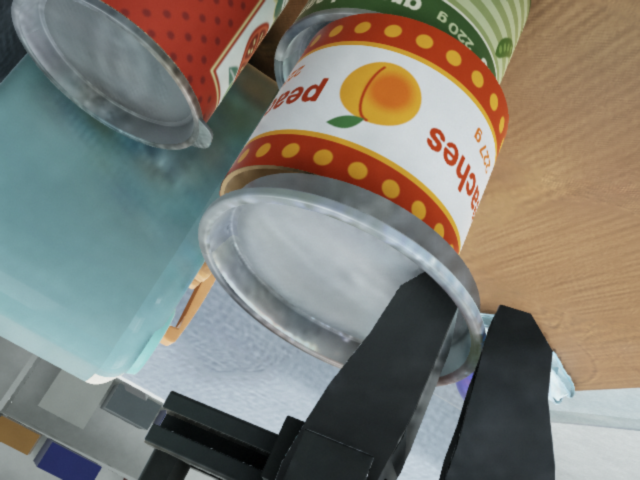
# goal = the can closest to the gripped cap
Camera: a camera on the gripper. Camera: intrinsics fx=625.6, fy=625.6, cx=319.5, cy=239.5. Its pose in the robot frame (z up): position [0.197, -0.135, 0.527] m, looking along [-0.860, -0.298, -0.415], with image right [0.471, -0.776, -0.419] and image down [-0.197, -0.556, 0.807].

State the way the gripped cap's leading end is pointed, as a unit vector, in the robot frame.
[-0.09, -0.07, -0.99]
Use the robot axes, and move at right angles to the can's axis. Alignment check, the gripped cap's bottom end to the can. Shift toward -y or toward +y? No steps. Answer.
-y
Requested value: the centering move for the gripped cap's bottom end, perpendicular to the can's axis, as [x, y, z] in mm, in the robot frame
[-24.6, -2.1, 0.0]
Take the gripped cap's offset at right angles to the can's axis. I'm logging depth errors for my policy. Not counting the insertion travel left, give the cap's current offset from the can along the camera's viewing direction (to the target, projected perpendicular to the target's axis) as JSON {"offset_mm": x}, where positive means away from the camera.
{"offset_mm": -23.6}
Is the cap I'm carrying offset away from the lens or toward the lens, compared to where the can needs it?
It's offset toward the lens.
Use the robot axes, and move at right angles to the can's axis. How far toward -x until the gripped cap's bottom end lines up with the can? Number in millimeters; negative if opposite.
24.6
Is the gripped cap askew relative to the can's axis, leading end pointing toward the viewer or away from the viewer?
Away
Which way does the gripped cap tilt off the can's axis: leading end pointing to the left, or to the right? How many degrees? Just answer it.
2 degrees right
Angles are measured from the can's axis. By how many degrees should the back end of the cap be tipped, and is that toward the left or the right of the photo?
2°, toward the right.
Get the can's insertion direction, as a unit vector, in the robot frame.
[0.00, 0.00, -1.00]
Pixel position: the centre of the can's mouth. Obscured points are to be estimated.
[328, 245]
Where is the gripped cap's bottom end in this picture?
[348, 270]
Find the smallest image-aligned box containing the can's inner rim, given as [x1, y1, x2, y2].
[224, 167, 440, 307]
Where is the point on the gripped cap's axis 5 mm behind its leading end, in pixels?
[339, 287]
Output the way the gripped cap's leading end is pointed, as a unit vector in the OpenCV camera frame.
[0.42, -0.75, 0.51]
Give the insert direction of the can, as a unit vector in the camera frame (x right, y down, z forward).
[0.42, -0.81, 0.41]
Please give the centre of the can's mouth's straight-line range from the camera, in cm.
16.8 cm
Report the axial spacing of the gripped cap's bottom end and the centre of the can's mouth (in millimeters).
14.1
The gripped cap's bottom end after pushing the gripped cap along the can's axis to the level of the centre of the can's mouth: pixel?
[372, 220]
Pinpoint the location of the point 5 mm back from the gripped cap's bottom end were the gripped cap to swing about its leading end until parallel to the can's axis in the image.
[339, 288]
